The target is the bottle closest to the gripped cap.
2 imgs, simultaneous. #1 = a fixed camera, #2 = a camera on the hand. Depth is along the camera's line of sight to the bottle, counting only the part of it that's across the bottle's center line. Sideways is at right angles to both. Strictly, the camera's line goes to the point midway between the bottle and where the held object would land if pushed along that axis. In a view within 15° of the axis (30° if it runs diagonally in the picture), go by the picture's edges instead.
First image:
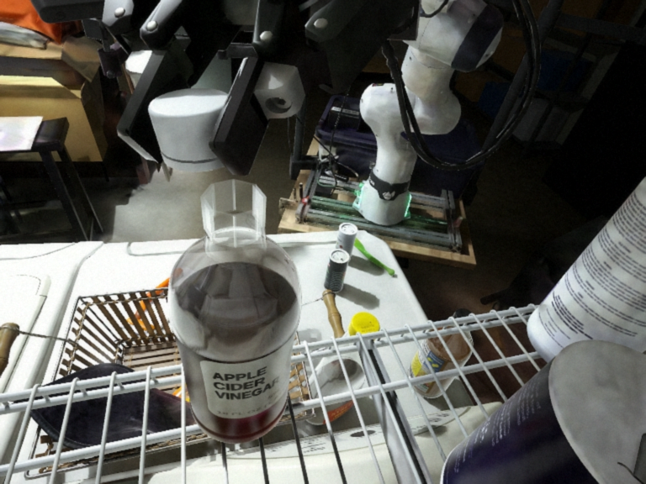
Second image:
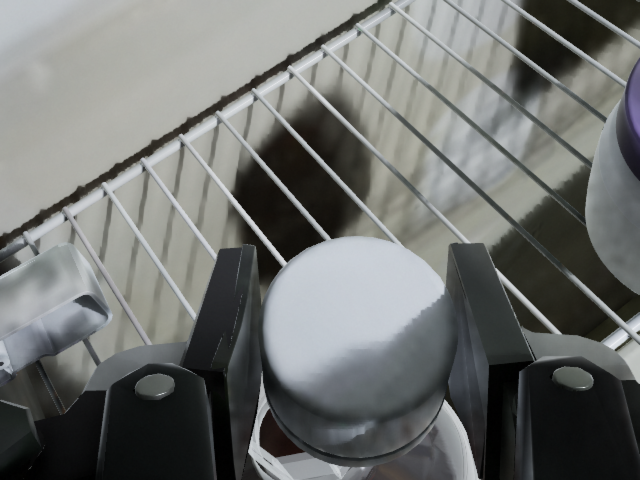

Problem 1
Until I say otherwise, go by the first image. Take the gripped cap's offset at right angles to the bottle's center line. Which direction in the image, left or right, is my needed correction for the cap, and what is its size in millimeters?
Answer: Right, 11 mm
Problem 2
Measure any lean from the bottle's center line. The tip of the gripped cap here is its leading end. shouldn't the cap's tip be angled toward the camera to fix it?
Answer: no
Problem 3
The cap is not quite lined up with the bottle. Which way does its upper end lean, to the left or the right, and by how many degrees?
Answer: To the left, 6°
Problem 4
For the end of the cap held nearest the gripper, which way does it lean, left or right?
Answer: left
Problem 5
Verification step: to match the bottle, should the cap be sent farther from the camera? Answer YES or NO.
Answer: NO
